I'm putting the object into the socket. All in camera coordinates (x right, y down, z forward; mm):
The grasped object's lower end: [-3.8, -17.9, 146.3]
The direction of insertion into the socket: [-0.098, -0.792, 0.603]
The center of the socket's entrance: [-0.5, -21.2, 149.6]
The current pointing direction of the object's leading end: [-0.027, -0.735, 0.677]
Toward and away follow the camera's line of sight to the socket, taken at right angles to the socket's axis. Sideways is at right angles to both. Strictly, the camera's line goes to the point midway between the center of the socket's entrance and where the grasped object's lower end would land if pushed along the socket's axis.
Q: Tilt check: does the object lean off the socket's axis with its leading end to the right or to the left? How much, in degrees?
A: Right, 4 deg

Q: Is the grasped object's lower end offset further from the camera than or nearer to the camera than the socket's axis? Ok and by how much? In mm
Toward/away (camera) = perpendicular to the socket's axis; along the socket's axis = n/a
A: Nearer, 0.9 mm

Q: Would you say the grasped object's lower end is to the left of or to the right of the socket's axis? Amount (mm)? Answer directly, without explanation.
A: Left, 3.7 mm
